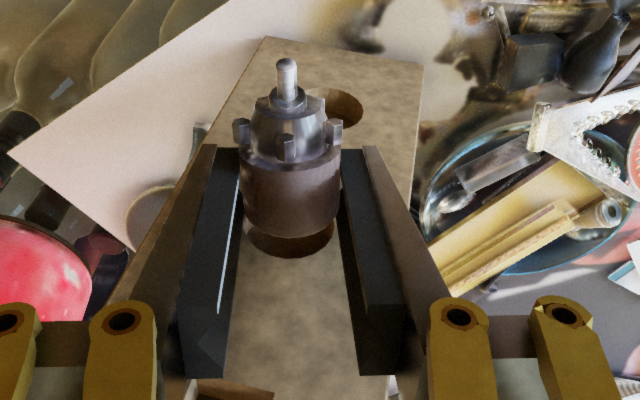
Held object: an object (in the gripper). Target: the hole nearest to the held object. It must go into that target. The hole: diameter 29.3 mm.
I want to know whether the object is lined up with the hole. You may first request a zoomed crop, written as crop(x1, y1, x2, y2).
crop(100, 20, 440, 360)
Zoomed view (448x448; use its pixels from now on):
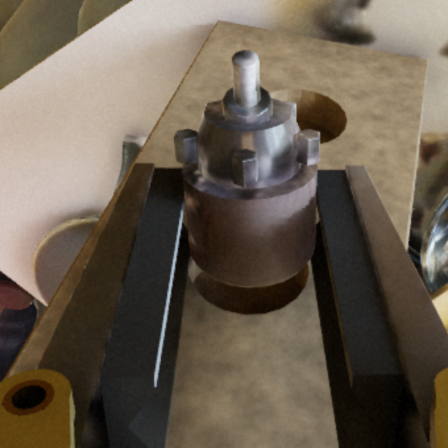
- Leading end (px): [253, 253]
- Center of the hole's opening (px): [249, 266]
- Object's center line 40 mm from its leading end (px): [247, 90]
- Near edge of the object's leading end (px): [249, 290]
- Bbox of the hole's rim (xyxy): [188, 224, 308, 314]
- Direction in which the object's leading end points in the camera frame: [0.00, 0.83, 0.56]
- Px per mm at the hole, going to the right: 4.1
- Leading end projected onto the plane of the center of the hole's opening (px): [251, 276]
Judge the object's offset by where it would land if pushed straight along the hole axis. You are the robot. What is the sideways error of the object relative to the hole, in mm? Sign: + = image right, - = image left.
+1 mm
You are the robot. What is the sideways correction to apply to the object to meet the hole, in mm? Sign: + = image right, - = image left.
-1 mm
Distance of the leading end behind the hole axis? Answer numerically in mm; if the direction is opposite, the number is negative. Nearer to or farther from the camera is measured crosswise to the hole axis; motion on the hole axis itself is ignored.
-3
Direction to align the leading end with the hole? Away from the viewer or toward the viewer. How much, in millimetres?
Away, 3 mm
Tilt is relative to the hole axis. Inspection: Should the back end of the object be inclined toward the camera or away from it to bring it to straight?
The back end should be inclined 12° toward the camera.
